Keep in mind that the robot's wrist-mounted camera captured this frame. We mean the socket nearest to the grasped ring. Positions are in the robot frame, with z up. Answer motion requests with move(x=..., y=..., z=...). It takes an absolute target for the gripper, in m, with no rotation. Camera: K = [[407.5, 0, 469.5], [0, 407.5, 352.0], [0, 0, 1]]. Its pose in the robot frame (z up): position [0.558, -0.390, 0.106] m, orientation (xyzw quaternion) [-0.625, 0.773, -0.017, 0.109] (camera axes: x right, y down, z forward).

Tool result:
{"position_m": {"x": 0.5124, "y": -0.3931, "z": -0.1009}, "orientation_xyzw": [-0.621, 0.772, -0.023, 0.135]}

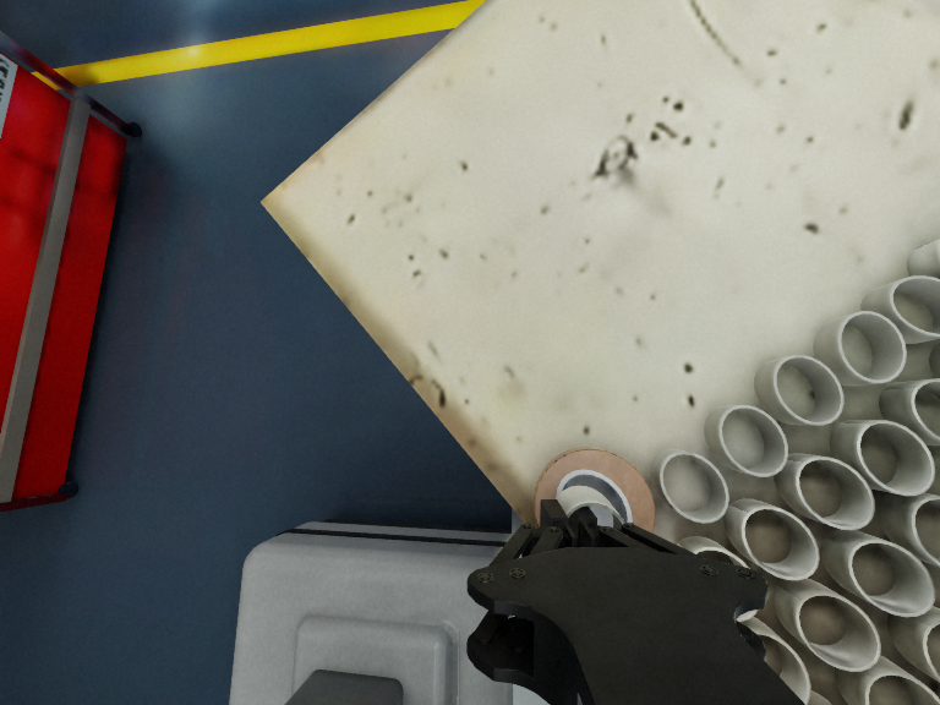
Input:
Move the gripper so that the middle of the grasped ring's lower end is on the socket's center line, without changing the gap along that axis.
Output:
move(x=0.5142, y=-0.3985, z=-0.1009)
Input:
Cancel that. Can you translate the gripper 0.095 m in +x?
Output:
move(x=0.6074, y=-0.3931, z=-0.1009)
